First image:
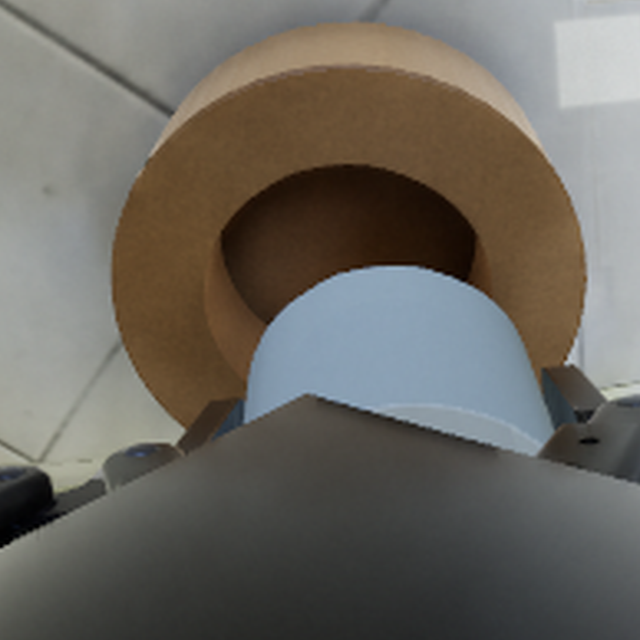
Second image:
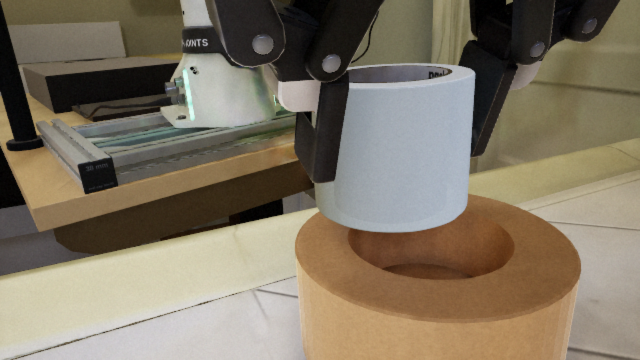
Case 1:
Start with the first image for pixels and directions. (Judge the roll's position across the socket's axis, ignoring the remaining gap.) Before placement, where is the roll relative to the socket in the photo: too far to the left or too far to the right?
It's too far to the right.

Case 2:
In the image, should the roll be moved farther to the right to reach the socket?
No

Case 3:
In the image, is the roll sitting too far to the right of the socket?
Yes

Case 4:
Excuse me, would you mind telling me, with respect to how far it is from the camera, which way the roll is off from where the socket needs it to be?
Too far from the camera

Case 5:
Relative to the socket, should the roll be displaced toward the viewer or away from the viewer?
Toward the viewer

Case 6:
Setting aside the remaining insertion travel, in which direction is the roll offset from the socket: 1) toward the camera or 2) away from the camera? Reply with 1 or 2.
2
